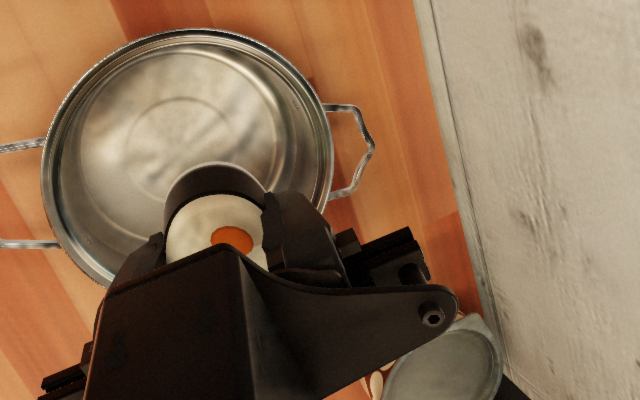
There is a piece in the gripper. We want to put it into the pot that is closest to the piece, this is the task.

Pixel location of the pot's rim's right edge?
[331, 160]

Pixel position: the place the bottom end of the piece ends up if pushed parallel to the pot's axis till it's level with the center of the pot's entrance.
[206, 192]

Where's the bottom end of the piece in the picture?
[220, 214]

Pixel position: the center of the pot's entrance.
[199, 177]

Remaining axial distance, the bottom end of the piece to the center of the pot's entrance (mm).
20.1 mm

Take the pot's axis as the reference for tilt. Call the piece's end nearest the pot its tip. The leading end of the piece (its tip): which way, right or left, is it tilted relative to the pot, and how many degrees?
Right, 10°

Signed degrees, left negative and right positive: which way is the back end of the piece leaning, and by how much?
-10°

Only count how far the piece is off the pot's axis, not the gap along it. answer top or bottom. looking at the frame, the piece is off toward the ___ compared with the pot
bottom

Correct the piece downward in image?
No

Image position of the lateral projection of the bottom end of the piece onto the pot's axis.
[213, 198]

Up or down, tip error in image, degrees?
Up 6°

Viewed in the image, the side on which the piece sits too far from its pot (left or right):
Right

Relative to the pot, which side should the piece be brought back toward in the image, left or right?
Left
